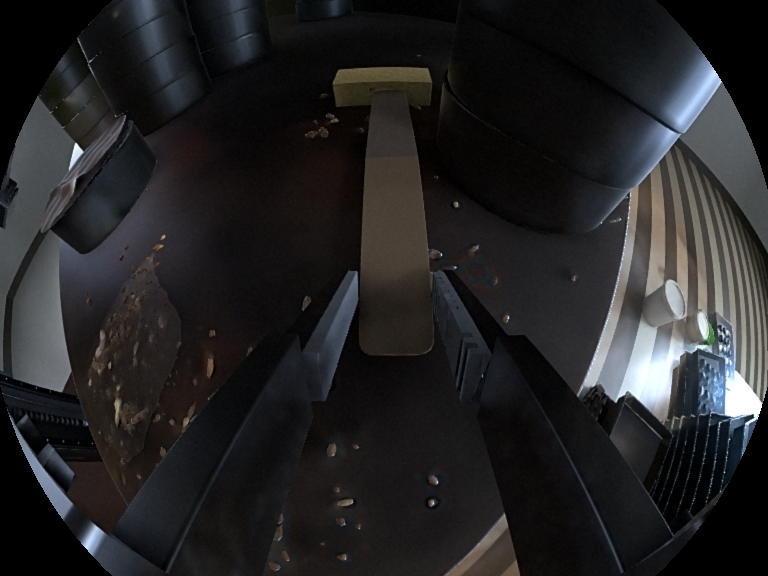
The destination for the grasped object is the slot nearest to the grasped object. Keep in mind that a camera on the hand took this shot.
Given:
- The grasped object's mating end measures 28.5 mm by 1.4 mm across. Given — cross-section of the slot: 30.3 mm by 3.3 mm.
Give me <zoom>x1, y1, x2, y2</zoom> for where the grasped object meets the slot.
<zoom>330, 60, 440, 170</zoom>
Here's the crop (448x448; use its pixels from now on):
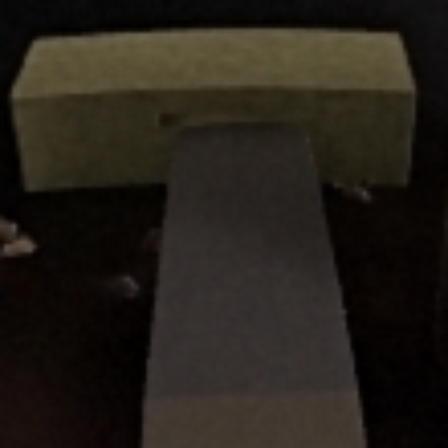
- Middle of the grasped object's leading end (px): [240, 124]
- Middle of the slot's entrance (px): [226, 118]
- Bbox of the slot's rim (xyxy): [156, 112, 295, 126]
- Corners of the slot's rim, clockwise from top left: [156, 113], [295, 112], [295, 124], [157, 126]
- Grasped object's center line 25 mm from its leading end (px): [242, 163]
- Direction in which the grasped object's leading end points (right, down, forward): [0.00, -0.88, 0.48]
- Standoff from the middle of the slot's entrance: 2.4 mm
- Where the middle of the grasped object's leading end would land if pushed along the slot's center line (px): [240, 120]
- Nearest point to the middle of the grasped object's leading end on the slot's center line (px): [225, 122]
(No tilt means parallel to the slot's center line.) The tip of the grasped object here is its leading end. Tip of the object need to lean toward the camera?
Yes
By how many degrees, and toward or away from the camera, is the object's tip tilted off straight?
5 degrees, away from the camera.
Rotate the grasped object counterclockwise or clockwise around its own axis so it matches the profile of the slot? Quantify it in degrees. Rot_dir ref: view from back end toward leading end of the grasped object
2 deg clockwise
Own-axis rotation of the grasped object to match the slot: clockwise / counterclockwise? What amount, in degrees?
2 deg clockwise
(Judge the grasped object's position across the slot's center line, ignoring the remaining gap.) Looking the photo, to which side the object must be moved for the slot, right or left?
Left
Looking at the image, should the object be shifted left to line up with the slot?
Yes
